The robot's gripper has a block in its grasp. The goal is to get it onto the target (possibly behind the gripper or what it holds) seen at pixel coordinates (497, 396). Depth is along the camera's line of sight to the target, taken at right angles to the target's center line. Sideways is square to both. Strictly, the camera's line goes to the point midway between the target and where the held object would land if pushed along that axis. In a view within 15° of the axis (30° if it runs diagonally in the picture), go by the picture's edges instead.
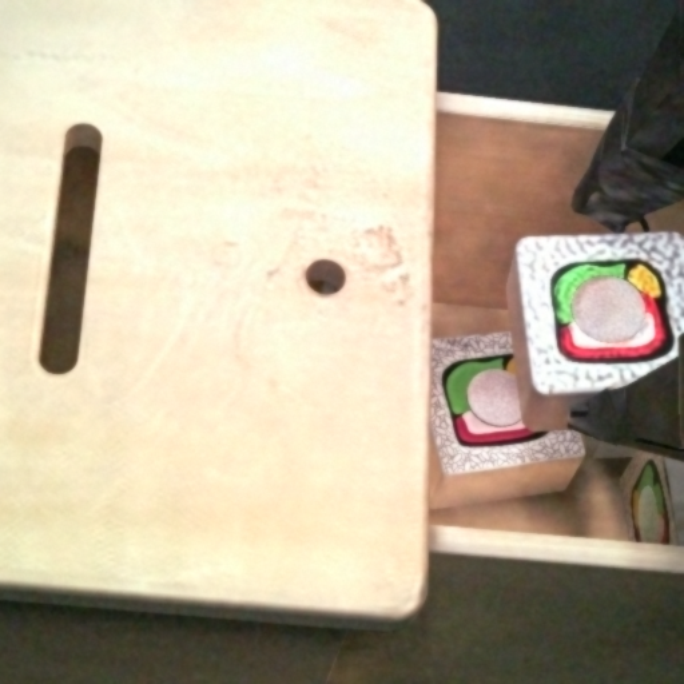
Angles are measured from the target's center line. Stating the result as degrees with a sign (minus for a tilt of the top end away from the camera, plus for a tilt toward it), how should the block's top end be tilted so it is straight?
-6°
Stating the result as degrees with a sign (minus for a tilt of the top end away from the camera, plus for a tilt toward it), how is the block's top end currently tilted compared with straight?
+6°
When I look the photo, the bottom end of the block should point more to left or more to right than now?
left
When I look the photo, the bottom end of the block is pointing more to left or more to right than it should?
right
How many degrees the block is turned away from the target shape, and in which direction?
9° clockwise
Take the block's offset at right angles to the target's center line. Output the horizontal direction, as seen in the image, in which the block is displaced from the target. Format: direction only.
right
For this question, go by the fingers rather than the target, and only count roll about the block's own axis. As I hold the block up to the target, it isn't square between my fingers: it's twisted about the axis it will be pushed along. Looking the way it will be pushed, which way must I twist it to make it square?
Clockwise
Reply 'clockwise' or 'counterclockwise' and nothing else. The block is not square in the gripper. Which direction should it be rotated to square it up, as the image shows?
clockwise
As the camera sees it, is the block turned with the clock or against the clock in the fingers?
against
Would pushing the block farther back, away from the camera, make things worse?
No
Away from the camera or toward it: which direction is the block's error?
Toward the camera.
